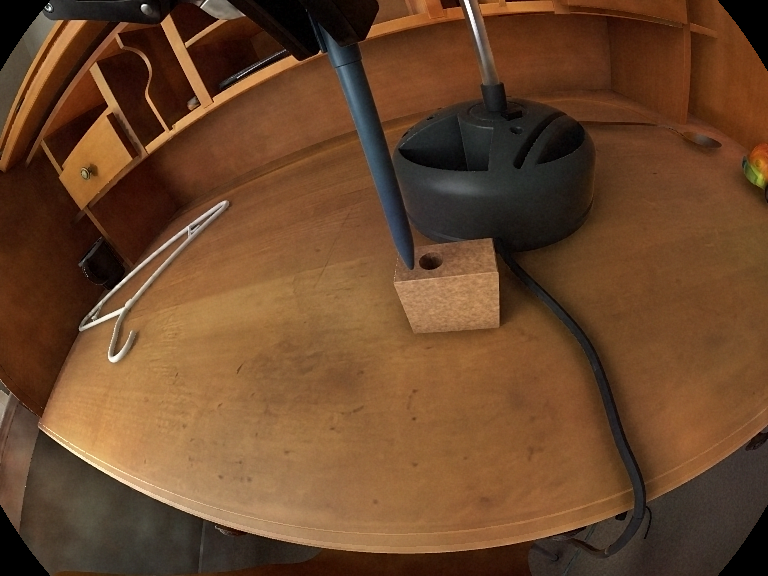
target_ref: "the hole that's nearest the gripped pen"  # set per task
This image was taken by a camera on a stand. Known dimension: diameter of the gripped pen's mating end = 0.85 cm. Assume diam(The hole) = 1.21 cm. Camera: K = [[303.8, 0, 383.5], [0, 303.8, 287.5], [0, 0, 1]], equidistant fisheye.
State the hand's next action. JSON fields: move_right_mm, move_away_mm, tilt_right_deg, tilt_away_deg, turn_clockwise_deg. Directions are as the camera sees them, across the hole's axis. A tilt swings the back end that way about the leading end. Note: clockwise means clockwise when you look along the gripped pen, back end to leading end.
{"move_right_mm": 10.0, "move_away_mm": 4.7, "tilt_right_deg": -2, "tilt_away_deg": 0, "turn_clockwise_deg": 0}
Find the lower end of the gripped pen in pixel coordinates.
[411, 268]
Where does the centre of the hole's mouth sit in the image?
[431, 260]
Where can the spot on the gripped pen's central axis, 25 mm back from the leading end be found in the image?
[399, 226]
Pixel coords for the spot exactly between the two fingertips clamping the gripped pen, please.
[340, 32]
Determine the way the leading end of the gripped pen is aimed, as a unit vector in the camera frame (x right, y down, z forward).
[0.26, 0.67, 0.70]
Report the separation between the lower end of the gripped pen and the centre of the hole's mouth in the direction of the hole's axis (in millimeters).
2.9
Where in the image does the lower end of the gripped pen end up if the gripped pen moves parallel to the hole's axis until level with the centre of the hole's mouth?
[413, 273]
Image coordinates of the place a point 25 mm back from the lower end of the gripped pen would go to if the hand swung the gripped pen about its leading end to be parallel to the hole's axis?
[397, 226]
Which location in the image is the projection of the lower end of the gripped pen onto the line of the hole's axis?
[430, 256]
